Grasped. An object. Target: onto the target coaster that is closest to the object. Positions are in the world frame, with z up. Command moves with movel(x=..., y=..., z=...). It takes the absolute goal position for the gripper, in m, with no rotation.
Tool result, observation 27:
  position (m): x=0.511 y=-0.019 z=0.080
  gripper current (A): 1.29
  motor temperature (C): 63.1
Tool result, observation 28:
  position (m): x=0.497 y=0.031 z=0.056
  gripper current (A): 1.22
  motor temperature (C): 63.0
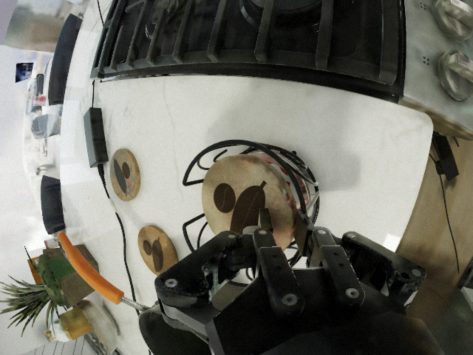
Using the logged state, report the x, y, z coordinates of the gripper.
x=0.497 y=0.031 z=0.056
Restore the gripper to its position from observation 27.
movel(x=0.511, y=-0.019, z=0.080)
